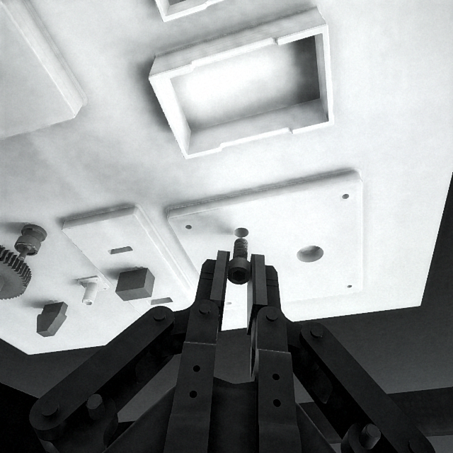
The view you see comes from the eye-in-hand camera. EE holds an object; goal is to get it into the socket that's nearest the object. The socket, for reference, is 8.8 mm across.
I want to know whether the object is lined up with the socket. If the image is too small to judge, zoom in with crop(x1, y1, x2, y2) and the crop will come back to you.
crop(180, 190, 280, 290)
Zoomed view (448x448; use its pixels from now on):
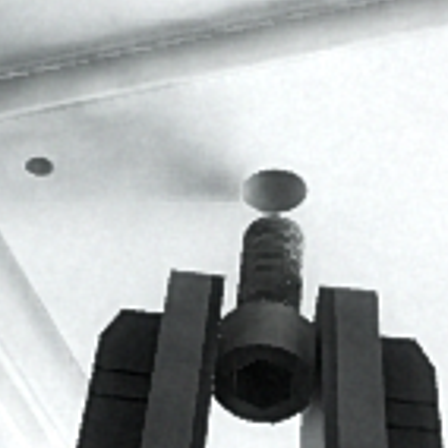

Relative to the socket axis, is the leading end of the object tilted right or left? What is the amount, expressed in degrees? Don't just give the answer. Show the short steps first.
Leading end at (273, 239)
20 mm back along its center line: (265, 339)
If it were straight, that would be at (277, 363)
The difference has a component of 10.8 px left
At about 8.18 px/mm, that's 10.8 / 8.18 = 1.3 mm
Its tail end leans asin(1.3 / 20) = 4° that way, so its leading end points right
Answer: right, 4 degrees

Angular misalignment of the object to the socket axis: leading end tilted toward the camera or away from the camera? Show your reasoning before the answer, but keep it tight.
Leading end at (273, 239)
20 mm back along its center line: (265, 339)
If it were straight, that would be at (277, 363)
The difference has a component of 21.2 px toward the camera
At about 4.86 px/mm, that's 21.2 / 4.86 = 4.4 mm
Its tail end leans asin(4.4 / 20) = 13° that way, so its leading end points away from the camera
Answer: away
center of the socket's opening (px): (274, 192)
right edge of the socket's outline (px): (307, 191)
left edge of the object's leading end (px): (242, 239)
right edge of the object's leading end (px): (305, 239)
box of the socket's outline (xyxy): [241, 169, 306, 213]
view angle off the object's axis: 37 degrees
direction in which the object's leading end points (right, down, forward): [0.08, -0.56, 0.82]
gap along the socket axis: 8.3 mm
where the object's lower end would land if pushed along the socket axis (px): (272, 192)
